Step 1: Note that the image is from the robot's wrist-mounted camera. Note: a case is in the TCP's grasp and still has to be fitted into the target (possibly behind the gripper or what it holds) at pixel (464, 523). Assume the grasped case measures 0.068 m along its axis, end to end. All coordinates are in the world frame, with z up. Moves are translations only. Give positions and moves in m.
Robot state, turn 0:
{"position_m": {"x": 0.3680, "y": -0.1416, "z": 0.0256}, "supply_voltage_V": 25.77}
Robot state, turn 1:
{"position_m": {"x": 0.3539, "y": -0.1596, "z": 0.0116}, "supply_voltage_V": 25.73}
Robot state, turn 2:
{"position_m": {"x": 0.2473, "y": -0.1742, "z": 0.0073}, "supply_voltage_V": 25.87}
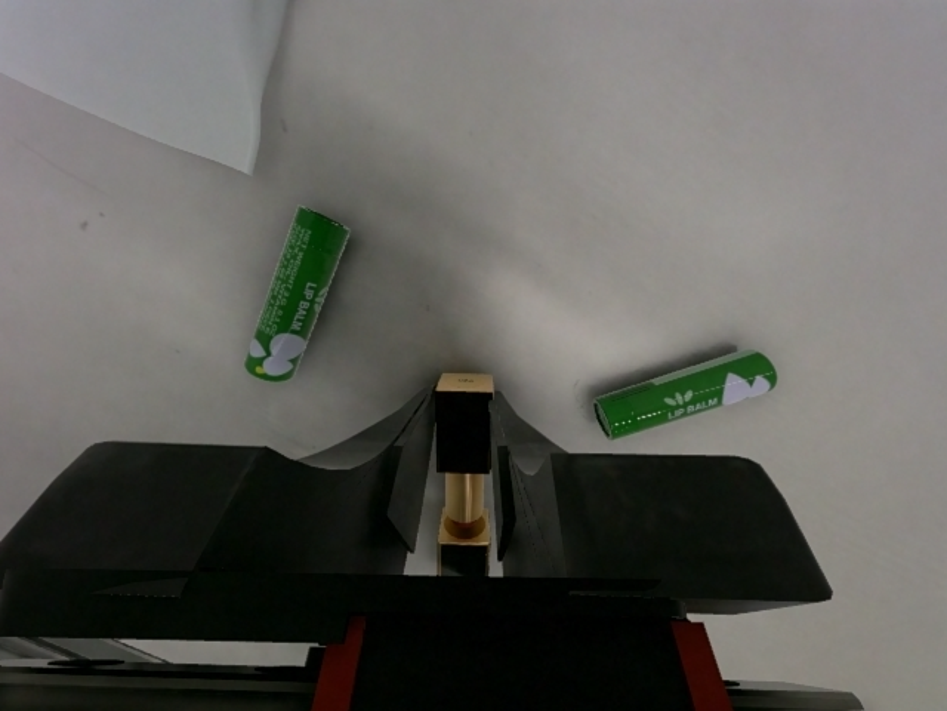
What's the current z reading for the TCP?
0.0073 m
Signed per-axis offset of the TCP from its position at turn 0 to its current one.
{"x": -0.1207, "y": -0.0326, "z": -0.0183}
